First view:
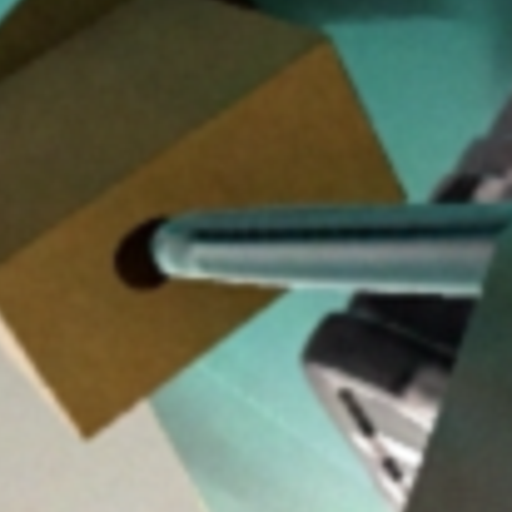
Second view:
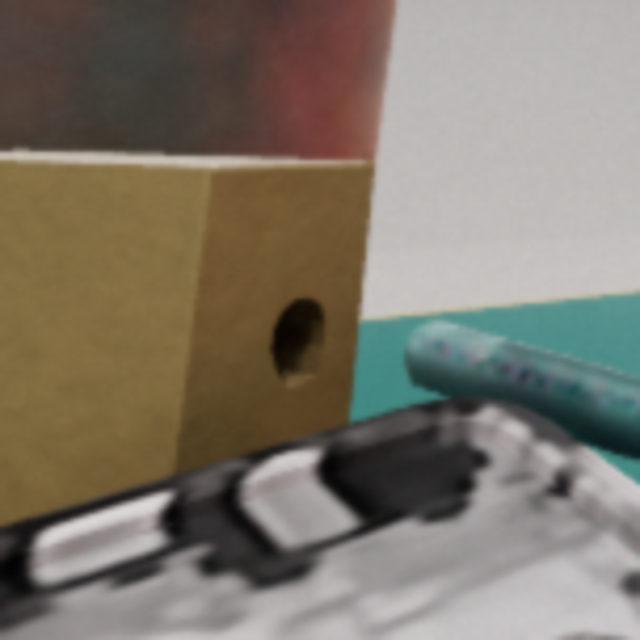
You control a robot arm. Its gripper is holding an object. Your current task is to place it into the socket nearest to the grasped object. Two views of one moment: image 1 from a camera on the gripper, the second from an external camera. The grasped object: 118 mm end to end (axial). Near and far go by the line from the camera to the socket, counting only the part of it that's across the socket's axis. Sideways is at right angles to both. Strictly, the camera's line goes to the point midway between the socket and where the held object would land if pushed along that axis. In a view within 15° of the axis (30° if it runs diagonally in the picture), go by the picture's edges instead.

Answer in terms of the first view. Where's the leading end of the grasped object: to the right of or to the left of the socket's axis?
left

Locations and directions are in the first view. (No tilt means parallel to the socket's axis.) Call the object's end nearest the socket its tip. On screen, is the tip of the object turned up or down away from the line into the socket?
down

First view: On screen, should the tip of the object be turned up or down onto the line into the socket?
up

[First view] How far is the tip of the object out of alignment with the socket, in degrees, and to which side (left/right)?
8 degrees, left

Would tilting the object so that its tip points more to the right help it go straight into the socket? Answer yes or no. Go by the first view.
yes

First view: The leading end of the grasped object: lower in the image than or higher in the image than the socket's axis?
higher

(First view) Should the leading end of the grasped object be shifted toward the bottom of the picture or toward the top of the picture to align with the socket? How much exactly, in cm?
0.46 cm down
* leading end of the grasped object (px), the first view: (173, 241)
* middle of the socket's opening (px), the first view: (149, 252)
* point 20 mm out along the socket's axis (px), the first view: (229, 310)
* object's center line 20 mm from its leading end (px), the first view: (283, 244)
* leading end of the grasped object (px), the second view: (414, 349)
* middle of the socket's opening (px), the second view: (300, 341)
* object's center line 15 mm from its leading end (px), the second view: (546, 390)
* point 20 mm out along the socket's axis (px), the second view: (468, 354)
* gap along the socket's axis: 1.02 cm
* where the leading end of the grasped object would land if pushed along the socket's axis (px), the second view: (331, 343)
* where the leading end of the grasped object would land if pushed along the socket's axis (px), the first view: (135, 215)
